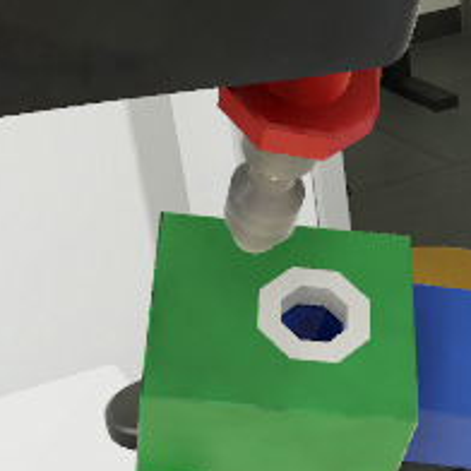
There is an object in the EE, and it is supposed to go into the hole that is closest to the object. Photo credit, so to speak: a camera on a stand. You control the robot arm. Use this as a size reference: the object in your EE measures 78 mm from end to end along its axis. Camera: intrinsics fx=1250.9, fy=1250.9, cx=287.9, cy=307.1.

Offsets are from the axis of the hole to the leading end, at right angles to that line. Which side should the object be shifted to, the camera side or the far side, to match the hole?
The far side, 6 mm.

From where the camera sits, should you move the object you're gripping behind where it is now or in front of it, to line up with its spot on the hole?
Behind

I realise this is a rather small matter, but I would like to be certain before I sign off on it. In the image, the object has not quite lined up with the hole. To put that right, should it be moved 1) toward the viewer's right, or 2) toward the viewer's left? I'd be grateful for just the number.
1

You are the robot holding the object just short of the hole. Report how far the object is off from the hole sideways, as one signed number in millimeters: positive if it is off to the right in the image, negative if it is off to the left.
-7 mm

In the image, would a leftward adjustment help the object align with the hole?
No

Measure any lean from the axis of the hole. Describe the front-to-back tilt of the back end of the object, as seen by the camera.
Leaning toward the camera

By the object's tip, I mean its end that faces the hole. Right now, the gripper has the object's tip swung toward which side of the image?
Left
